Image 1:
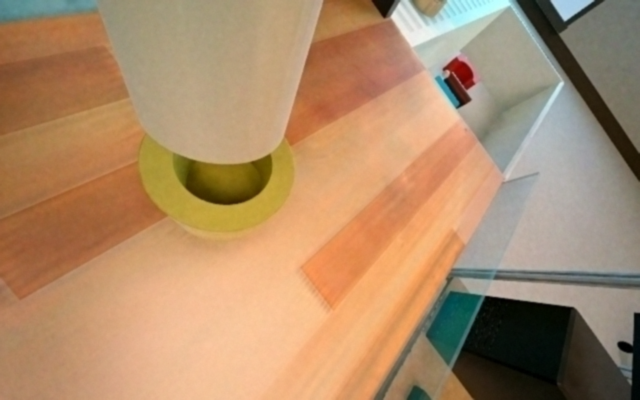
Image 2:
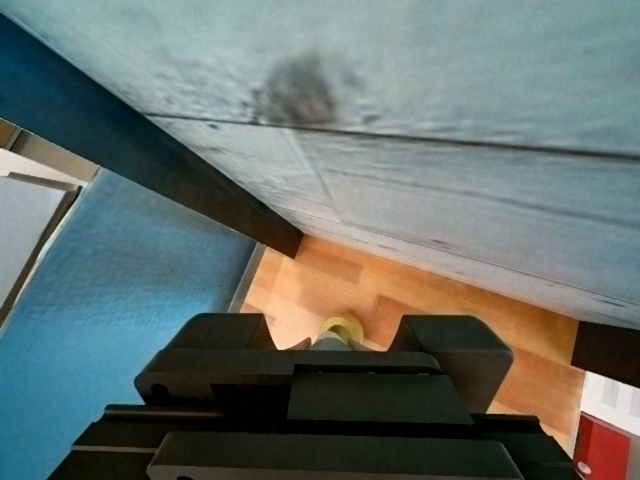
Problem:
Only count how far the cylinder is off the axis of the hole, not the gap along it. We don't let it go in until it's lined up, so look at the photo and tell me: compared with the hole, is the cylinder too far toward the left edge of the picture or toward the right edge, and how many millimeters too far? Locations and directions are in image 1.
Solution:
Toward the left edge, 2 mm
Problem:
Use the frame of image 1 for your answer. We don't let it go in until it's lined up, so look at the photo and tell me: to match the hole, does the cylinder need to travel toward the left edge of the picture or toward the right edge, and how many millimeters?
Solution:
Toward the right edge, 2 mm
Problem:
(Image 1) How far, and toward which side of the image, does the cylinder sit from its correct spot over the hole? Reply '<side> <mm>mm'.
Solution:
left 2mm
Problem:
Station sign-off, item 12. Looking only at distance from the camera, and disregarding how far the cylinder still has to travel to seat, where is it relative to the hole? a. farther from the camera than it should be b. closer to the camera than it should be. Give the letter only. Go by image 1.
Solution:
b
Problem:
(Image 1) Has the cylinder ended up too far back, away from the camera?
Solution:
No
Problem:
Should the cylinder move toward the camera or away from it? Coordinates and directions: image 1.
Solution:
away
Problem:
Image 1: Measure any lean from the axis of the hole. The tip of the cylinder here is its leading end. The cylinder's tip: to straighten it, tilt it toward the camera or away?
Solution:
Away, by 17°.
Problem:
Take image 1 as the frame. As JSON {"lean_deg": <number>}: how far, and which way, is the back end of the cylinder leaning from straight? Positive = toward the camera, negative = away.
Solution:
{"lean_deg": -17}
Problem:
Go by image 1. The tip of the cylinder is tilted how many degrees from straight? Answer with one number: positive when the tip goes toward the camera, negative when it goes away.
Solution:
+17°
